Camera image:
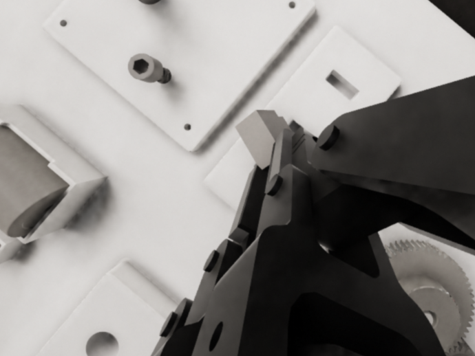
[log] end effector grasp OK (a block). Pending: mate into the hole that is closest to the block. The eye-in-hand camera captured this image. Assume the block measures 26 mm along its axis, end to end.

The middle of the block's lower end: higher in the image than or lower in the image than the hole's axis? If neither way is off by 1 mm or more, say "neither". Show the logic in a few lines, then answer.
Leading end at [285, 134], hole at [299, 136]
Gap along the axis ≈ 14.5 mm
Pushed straight in, it lands at [286, 134]
Its miss has a component of 2.5 px up in the image
Scale that way ≈ 1.79 px/mm
Offset = 2.5 / 1.79 = 1.4 mm
Final answer: higher
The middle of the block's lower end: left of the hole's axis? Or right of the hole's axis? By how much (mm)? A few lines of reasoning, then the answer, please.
Leading end at [285, 134], hole at [299, 136]
Gap along the axis ≈ 14.5 mm
Pushed straight in, it lands at [286, 134]
Its miss has a component of 13.2 px left
Scale that way ≈ 1.8 px/mm
Offset = 13.2 / 1.8 = 7.3 mm
Final answer: 7.3 mm left
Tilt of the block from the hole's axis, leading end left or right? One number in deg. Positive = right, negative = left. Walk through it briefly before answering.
Leading end at [285, 134]
20 mm back along its center line: [265, 138]
If it were straight, that would be at [282, 135]
The difference has a component of 17.4 px left
At about 2.41 px/mm, that's 17.4 / 2.41 = 7.2 mm
Its back end leans asin(7.2 / 20) = 21° that way, so its leading end points right
Final answer: 21
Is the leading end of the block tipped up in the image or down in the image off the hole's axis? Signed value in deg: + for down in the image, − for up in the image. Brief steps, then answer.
Leading end at [285, 134]
20 mm back along its center line: [265, 138]
If it were straight, that would be at [282, 135]
The difference has a component of 3.4 px down in the image
At about 2.4 px/mm, that's 3.4 / 2.4 = 1.4 mm
Its back end leans asin(1.4 / 20) = 4° that way, so its leading end points up in the image
Final answer: -4
